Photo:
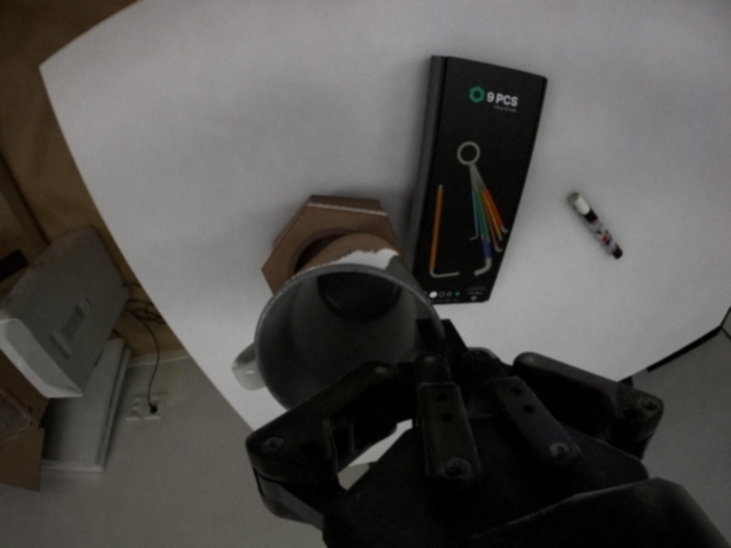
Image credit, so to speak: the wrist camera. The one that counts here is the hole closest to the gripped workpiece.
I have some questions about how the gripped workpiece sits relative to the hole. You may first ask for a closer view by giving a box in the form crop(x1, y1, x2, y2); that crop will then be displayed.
crop(240, 170, 480, 410)
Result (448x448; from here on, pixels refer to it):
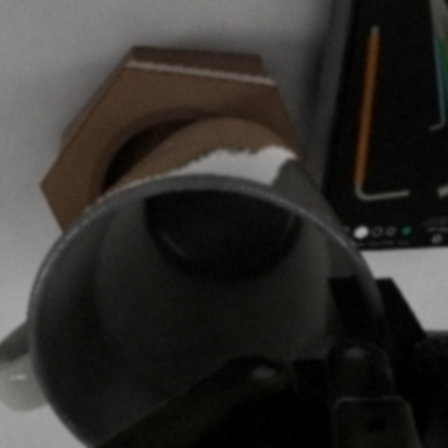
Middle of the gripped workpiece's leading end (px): (224, 202)
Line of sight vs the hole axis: 16°
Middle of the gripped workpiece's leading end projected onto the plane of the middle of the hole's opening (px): (223, 192)
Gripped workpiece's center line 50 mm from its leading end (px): (219, 243)
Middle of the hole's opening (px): (183, 203)

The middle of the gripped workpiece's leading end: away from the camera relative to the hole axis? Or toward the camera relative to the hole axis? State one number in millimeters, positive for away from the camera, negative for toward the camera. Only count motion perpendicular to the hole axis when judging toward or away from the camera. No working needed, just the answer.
-5.1

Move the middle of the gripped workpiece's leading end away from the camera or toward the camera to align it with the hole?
Away

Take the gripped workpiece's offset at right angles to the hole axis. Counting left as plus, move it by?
17.1 mm

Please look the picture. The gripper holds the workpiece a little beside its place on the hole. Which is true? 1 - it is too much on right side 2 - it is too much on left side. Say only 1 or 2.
1
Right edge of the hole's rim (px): (268, 205)

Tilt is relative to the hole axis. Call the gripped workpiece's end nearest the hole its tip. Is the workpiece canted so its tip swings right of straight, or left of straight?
Right

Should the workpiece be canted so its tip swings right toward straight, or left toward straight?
Left
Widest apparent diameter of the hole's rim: 168 px
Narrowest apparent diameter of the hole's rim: 160 px
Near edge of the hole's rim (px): (185, 119)
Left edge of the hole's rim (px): (100, 201)
